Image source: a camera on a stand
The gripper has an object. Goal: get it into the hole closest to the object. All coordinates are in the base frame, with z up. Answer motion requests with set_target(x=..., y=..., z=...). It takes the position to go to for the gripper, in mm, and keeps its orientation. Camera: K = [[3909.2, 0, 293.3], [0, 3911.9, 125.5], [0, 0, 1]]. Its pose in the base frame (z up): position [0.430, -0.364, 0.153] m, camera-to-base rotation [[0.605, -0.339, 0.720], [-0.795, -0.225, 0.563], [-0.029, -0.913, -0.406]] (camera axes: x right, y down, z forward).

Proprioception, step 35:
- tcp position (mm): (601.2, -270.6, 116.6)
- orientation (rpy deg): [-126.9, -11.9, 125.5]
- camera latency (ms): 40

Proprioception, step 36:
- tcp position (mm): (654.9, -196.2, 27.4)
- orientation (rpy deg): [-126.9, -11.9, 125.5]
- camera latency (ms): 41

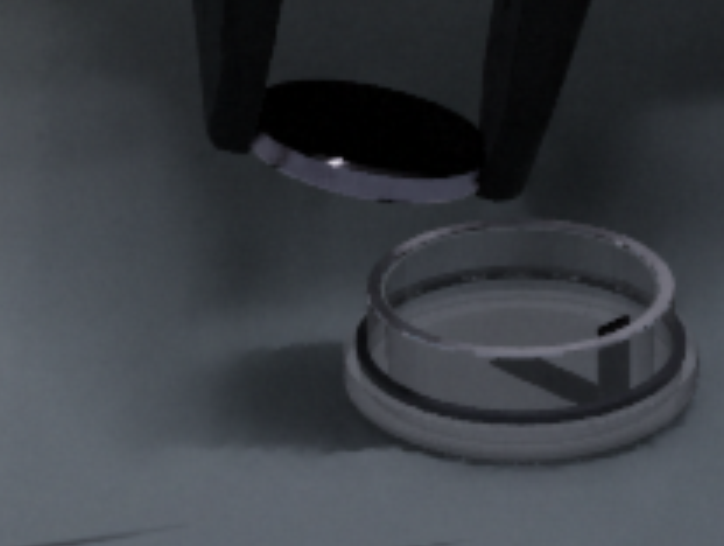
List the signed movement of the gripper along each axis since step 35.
(53.7, 74.4, -89.2)
